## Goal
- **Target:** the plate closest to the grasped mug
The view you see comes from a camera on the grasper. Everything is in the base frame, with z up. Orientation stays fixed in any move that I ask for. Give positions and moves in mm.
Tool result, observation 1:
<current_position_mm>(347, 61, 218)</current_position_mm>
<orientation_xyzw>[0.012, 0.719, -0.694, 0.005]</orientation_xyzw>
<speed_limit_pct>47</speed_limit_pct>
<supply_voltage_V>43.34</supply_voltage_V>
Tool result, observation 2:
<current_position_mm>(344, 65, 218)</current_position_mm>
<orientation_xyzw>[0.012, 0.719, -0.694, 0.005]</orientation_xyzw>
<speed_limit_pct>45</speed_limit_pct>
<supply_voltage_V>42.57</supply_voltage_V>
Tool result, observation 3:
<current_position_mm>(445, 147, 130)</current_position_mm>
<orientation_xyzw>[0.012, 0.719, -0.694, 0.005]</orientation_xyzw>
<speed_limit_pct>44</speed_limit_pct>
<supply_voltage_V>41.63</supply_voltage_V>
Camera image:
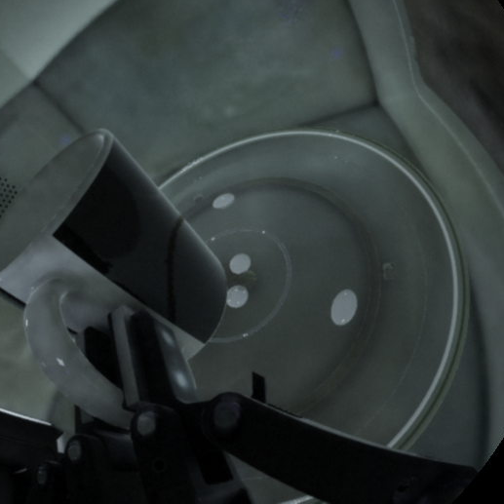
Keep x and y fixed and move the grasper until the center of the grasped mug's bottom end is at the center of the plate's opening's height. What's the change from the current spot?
(0, 0, -8)
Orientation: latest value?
[0.012, 0.719, -0.694, 0.005]
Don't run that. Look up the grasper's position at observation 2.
(344, 65, 218)
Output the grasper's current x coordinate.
445
